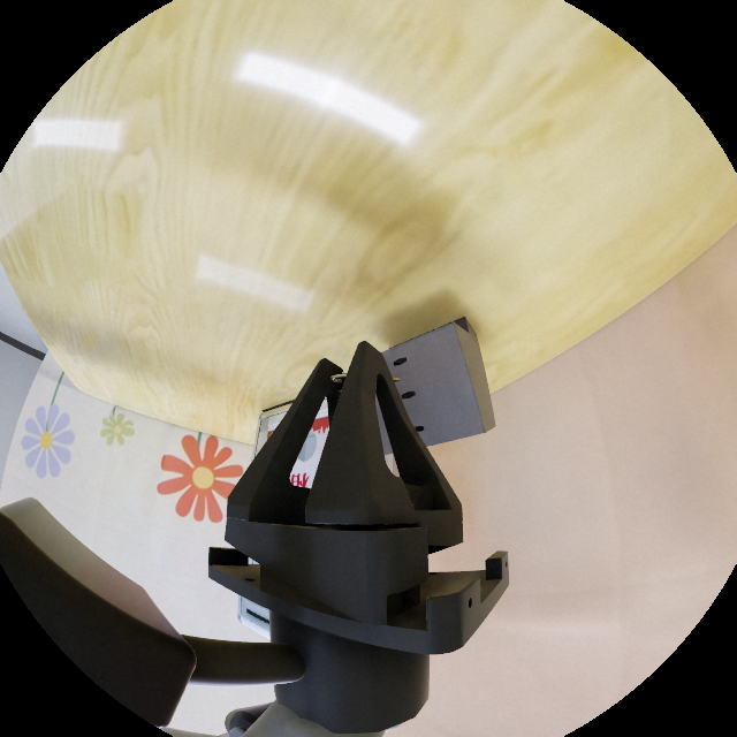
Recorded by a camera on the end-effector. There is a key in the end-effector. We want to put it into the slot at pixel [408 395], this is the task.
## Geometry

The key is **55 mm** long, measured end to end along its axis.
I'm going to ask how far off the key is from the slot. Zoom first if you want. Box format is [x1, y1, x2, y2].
[350, 310, 470, 430]
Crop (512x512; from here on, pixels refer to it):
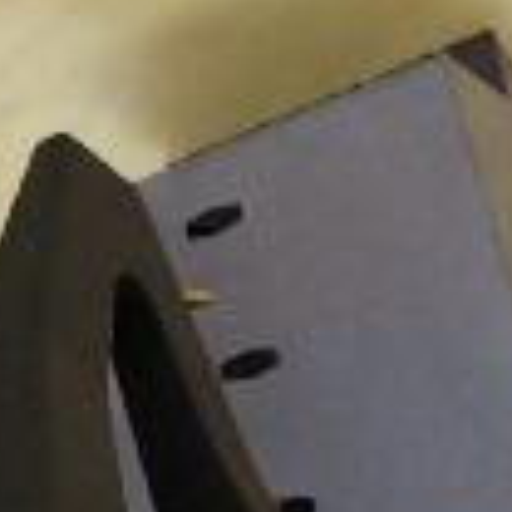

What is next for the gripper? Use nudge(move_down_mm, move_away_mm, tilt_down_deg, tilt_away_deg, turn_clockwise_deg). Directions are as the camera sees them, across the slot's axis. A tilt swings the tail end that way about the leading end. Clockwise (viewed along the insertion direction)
nudge(8.6, 3.3, -3, 1, 0)

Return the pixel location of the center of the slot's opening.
[248, 364]

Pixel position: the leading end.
[205, 300]

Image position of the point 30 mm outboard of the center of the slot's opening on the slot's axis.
[139, 364]

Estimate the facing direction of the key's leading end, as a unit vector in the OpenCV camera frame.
[0.57, 0.03, 0.82]

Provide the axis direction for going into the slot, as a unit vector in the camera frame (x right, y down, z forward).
[0.58, 0.08, 0.81]

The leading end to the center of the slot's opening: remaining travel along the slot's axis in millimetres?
19.7 mm

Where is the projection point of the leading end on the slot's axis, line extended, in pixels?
[180, 364]

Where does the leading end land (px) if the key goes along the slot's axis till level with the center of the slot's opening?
[271, 306]
